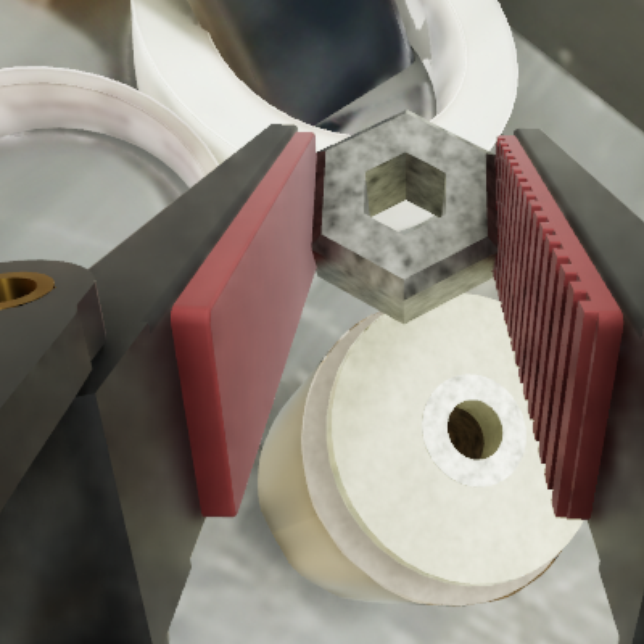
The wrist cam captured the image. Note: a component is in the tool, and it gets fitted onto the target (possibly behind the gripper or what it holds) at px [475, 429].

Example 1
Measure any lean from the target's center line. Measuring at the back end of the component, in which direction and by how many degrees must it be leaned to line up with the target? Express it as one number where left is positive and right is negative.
-20°
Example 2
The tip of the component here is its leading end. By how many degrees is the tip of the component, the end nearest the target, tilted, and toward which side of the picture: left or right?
20° to the right
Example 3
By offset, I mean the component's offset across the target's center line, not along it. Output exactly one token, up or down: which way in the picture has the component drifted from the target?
up
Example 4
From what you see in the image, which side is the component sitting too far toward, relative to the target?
The left
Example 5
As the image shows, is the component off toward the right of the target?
No
